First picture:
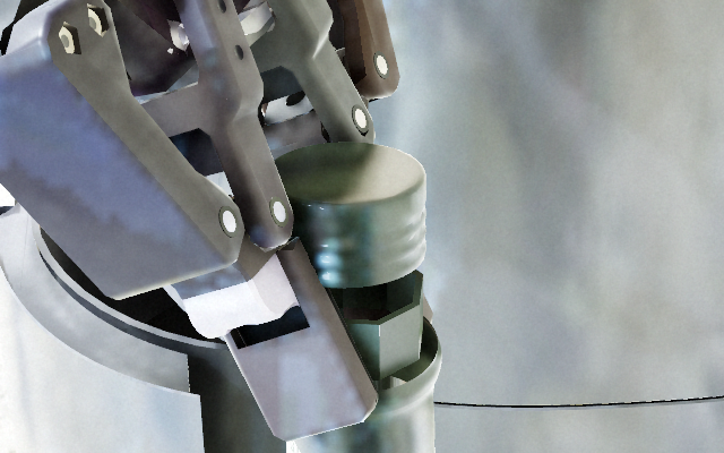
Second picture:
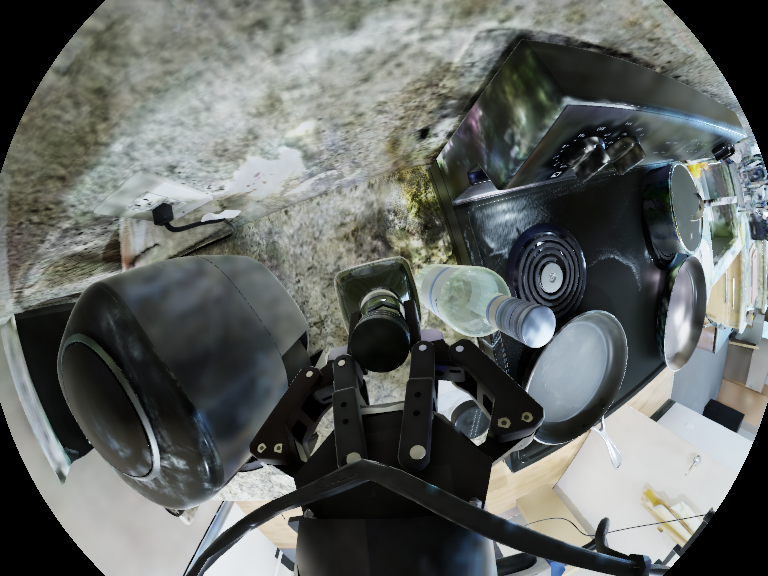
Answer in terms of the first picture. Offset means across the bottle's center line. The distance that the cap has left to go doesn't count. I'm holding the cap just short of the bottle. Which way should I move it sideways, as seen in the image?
Right.
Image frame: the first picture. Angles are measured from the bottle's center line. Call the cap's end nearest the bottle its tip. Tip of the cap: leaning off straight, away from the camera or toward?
Toward
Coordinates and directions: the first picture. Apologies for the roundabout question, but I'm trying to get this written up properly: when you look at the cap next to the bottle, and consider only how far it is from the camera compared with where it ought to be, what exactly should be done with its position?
Move it closer to the camera
